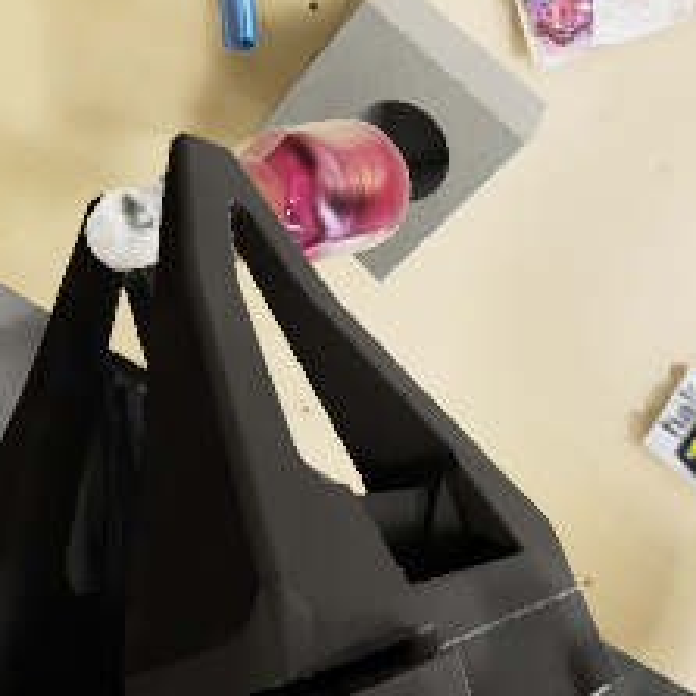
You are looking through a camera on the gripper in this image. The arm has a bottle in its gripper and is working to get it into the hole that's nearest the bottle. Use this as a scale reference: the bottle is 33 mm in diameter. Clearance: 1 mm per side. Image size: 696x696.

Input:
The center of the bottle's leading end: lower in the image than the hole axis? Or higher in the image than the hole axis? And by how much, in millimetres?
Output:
Higher, 9.0 mm

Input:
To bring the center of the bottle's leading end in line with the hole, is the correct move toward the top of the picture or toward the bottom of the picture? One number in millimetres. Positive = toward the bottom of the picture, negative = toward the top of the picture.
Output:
9.0

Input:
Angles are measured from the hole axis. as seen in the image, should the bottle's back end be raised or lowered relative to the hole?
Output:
it should be lowered.
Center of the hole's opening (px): (397, 151)
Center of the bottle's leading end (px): (358, 180)
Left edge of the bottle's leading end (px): (310, 168)
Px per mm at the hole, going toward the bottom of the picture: 2.8
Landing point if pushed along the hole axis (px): (413, 128)
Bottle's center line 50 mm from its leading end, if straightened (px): (276, 259)
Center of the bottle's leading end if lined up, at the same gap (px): (339, 208)
